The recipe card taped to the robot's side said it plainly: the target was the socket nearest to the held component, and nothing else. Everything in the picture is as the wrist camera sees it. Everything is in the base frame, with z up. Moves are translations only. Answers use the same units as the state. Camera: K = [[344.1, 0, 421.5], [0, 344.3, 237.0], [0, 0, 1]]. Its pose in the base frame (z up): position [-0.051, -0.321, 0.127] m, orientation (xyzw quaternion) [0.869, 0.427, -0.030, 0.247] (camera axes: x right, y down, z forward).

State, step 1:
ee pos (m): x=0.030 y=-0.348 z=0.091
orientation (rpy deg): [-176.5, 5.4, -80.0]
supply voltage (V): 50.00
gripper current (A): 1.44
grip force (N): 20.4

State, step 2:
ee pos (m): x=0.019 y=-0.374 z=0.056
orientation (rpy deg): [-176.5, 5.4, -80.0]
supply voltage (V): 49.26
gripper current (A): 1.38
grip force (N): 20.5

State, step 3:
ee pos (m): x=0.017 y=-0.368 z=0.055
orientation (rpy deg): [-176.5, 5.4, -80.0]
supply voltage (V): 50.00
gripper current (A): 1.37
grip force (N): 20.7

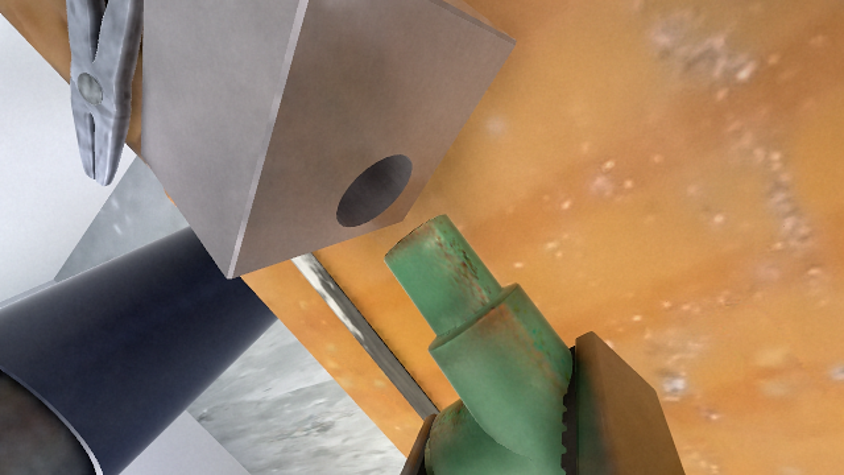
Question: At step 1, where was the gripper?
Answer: x=0.030 y=-0.348 z=0.091
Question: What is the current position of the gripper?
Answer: x=0.017 y=-0.368 z=0.055
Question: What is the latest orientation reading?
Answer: [-176.5, 5.4, -80.0]
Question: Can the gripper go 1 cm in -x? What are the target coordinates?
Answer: x=0.007 y=-0.368 z=0.055
